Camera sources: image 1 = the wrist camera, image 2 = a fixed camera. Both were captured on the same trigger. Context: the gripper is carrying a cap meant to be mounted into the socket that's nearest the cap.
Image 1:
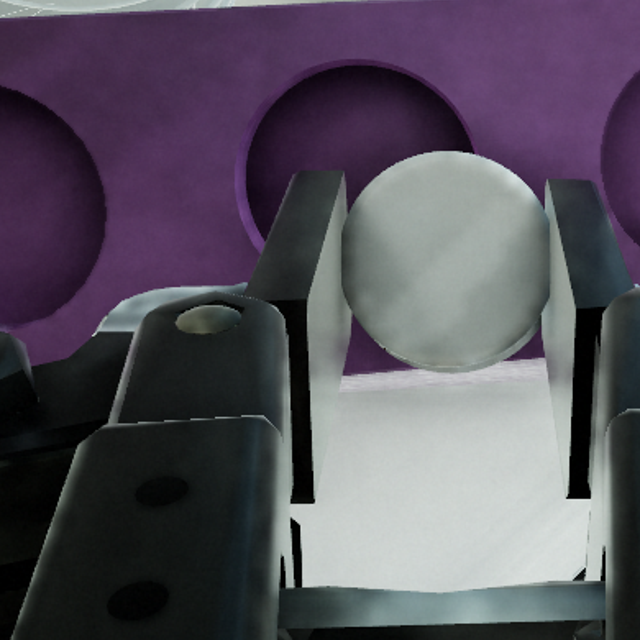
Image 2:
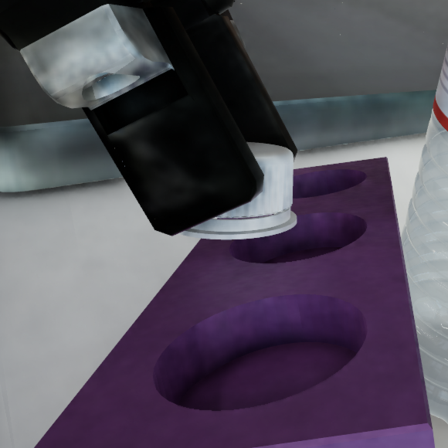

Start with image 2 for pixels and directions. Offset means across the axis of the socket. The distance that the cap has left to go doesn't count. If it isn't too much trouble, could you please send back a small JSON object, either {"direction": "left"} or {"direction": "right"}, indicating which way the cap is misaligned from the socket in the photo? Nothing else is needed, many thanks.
{"direction": "left"}
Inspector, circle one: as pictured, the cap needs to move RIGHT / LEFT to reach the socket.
Right
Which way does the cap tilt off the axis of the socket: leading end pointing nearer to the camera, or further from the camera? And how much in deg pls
nearer, 1.1 degrees
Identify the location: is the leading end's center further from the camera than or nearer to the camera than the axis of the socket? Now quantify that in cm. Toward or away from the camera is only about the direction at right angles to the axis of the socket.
nearer, 0.8 cm
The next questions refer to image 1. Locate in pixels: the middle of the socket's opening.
[360, 182]
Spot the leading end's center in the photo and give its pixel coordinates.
[452, 268]
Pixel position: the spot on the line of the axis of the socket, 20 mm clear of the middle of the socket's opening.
[352, 186]
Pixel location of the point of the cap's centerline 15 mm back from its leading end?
[447, 258]
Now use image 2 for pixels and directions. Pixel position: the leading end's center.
[233, 223]
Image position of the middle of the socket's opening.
[299, 235]
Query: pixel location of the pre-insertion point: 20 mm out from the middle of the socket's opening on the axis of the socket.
[284, 154]
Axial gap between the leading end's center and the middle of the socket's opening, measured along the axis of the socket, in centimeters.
0.8 cm
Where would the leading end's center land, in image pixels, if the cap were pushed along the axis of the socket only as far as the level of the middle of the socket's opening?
[240, 259]
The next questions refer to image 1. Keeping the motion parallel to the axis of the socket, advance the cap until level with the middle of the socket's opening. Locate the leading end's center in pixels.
[450, 262]
